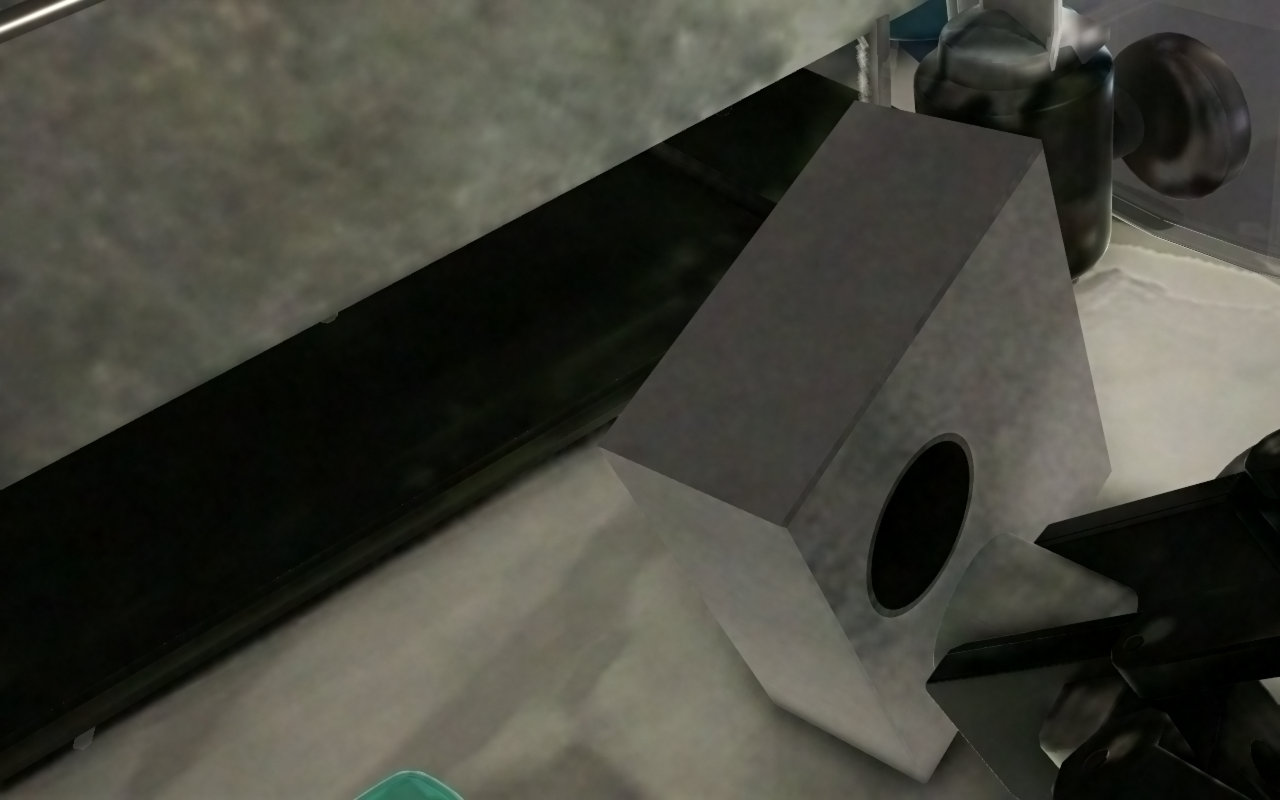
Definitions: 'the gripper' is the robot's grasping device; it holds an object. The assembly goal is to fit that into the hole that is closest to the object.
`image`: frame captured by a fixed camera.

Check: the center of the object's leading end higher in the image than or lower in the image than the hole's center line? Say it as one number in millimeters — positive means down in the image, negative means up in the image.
7.2
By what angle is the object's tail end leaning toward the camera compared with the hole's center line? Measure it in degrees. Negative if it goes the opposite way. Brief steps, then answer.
If it were straight, the object would be seen about 69° from end-on
It's seen about 72° from end-on
Its tail end leans 72 - 69 = 3° away from the camera, so its leading end points toward the camera
So: -3
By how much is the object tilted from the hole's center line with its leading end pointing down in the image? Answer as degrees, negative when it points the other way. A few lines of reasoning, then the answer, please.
Leading end at [975, 605]
10 mm back along its center line: [1040, 637]
If it were straight, that would be at [1039, 634]
The difference has a component of 2.9 px down in the image
At about 7.31 px/mm, that's 2.9 / 7.31 = 0.4 mm
Its tail end leans asin(0.4 / 10) = 2° that way, so its leading end points up in the image
So: -2
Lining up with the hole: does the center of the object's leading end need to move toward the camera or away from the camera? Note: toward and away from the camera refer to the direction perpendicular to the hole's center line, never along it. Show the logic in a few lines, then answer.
Leading end at [975, 605], hole at [922, 525]
Gap along the axis ≈ 5.2 mm
Pushed straight in, it lands at [942, 591]
Its miss has a component of 44.4 px away from the camera
Scale that way ≈ 2.96 px/mm
Offset = 44.4 / 2.96 = 15.0 mm
So: toward
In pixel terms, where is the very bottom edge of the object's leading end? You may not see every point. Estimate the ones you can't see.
[941, 679]
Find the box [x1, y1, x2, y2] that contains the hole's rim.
[871, 441, 969, 609]
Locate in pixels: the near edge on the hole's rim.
[885, 508]
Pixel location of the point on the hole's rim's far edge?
[955, 541]
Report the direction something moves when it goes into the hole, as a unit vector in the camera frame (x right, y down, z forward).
[-0.74, -0.30, 0.60]
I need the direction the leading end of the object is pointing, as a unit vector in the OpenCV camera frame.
[-0.76, -0.35, 0.54]
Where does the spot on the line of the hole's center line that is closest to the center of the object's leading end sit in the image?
[956, 539]
